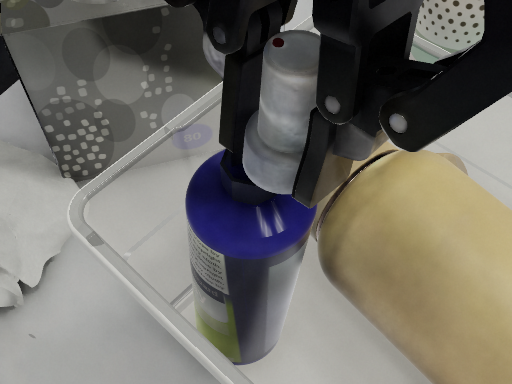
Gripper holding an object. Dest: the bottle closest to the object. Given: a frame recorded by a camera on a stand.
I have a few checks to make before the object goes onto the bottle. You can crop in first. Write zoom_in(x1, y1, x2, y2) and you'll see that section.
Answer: zoom_in(150, 0, 440, 290)
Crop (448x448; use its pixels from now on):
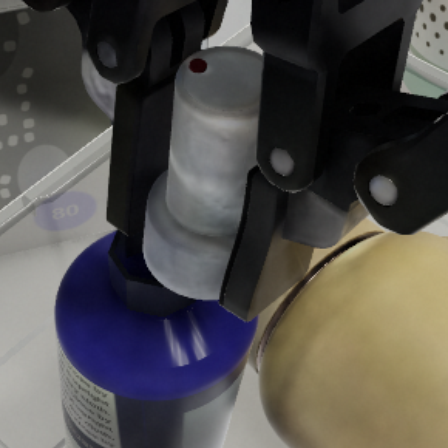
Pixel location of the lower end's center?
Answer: (207, 248)
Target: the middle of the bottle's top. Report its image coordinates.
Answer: (157, 247)
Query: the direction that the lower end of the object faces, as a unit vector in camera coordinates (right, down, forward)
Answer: [-0.01, 0.59, 0.80]
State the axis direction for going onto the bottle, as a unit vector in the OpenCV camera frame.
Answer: [0.01, 0.58, 0.81]
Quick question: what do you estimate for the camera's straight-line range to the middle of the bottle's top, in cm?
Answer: 21.9 cm
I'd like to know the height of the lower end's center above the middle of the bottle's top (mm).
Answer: 12.0
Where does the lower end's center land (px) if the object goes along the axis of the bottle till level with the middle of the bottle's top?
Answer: (206, 282)
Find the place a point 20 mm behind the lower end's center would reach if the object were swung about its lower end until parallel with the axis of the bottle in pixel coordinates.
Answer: (210, 185)
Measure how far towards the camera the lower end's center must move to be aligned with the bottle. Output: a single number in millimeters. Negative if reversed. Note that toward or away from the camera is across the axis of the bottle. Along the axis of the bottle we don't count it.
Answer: -9.9
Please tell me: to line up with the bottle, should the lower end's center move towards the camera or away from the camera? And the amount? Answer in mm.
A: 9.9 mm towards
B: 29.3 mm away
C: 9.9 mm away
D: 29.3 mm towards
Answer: C
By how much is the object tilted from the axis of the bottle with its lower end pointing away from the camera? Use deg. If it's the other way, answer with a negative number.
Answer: -1
